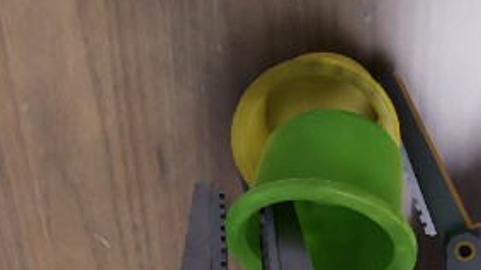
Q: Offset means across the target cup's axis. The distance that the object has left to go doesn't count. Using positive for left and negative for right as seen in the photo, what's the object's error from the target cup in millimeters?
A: -7 mm
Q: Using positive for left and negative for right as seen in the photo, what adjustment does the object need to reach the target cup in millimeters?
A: +7 mm
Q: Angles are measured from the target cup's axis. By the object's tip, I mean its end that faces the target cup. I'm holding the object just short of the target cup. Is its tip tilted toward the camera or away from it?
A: Toward the camera.
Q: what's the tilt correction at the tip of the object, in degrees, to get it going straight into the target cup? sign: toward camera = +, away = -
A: -26°
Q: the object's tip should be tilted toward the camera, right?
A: no
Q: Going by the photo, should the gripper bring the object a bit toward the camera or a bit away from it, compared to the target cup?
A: A bit away from the camera, 7 mm.
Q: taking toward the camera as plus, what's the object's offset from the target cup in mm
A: +7 mm
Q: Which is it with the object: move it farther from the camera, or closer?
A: Move it farther from the camera, 7 mm.
